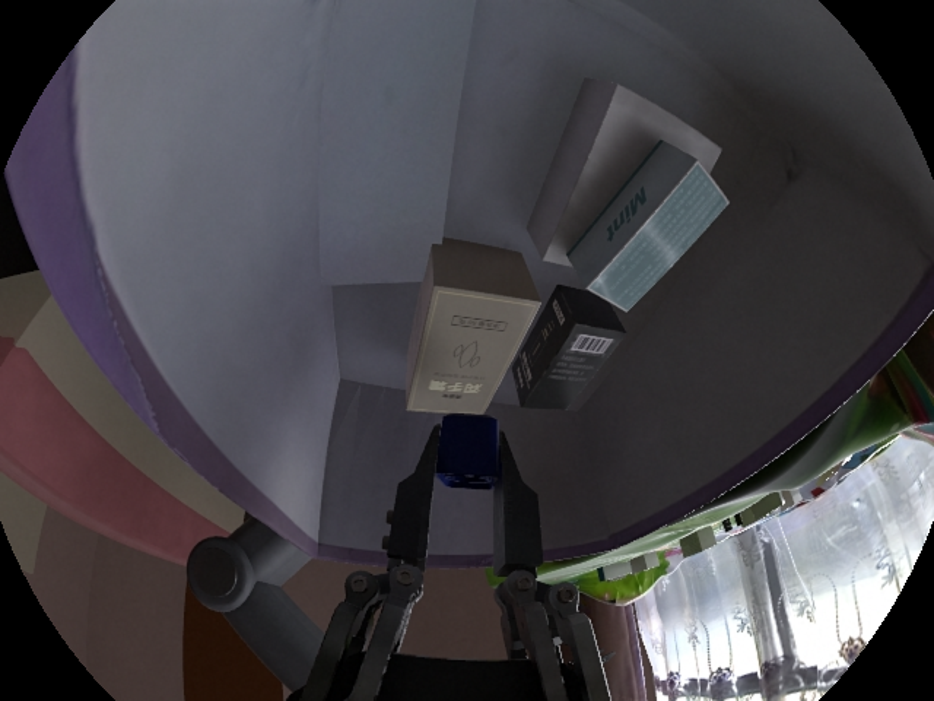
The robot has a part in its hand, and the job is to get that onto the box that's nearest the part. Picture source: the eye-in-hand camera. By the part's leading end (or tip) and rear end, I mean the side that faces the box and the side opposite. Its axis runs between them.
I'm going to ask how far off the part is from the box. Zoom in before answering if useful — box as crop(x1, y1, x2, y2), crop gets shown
crop(340, 210, 640, 510)
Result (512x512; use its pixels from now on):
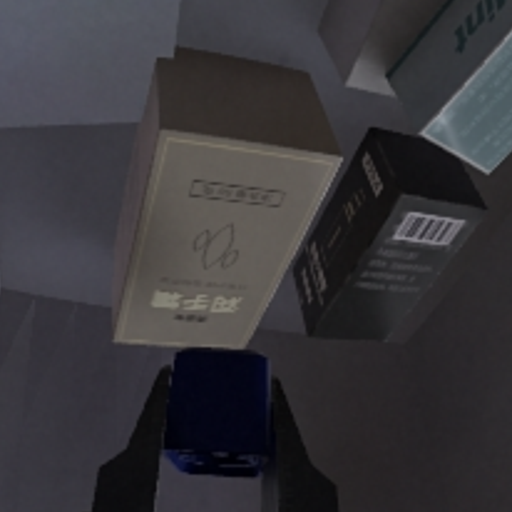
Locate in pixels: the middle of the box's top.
(211, 265)
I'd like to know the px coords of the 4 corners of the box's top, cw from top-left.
(161, 129), (346, 159), (243, 351), (111, 343)
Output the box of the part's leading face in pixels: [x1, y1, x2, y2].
[171, 342, 272, 397]
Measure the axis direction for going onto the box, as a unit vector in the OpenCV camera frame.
[-0.10, -0.74, 0.67]
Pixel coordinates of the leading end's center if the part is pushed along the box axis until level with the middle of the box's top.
(210, 266)
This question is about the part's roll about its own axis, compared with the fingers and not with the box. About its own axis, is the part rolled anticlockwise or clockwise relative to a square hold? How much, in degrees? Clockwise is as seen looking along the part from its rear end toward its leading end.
Anticlockwise, 7°
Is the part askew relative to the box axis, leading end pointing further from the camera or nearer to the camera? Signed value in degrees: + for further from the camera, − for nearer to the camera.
-12
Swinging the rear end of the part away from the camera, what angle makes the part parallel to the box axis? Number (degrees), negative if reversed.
-12
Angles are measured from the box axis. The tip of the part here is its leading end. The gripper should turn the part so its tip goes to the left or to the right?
So the tip goes to the left.
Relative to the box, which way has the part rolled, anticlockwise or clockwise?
Anticlockwise
